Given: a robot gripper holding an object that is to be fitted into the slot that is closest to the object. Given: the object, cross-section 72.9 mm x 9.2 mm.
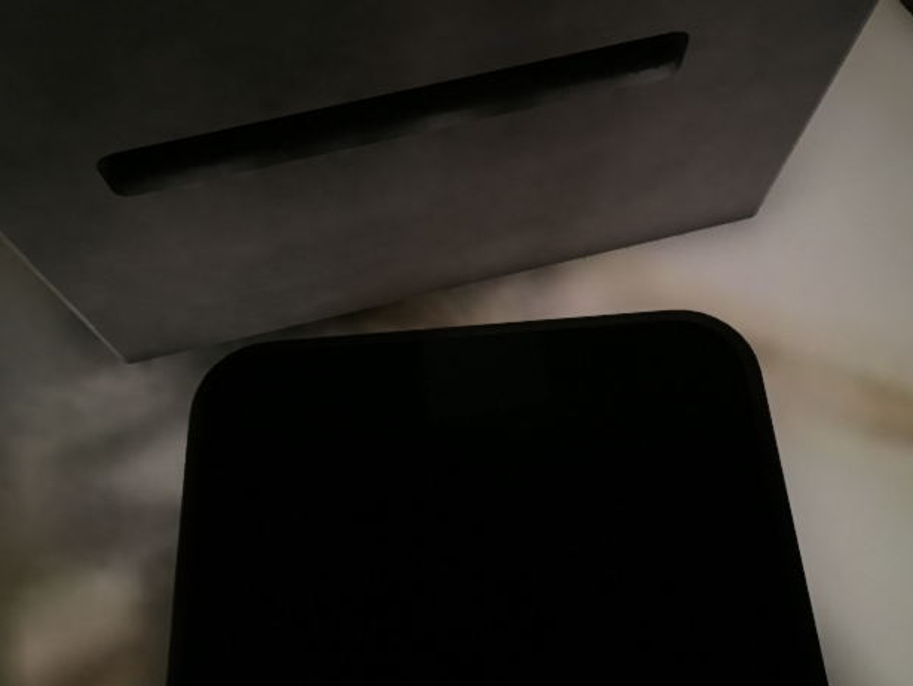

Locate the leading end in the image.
(470,336)

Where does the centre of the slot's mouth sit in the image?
(402,114)

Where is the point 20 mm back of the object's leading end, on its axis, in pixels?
(478,477)

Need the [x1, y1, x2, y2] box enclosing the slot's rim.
[89, 27, 693, 199]

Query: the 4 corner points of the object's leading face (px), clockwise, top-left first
(227,339), (712,301), (703,334), (244,369)

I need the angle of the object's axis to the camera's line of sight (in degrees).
61

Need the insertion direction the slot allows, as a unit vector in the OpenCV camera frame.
[-0.25, -0.91, 0.33]

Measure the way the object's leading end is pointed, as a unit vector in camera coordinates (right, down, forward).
[-0.05, -0.88, 0.48]

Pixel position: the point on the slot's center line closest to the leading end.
(448,284)

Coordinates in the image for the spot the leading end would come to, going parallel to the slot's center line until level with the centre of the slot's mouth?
(429,185)

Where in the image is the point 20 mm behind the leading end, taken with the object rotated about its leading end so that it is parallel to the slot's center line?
(509,479)

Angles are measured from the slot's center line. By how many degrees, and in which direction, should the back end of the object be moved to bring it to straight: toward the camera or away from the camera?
10°, away from the camera

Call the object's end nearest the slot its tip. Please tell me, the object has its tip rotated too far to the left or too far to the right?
Too far to the right.

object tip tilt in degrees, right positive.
10

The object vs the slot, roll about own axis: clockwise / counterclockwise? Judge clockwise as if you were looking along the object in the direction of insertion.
Counterclockwise

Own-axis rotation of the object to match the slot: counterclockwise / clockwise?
Clockwise

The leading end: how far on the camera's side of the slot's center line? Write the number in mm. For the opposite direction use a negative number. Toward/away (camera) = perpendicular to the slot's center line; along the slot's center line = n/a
-19
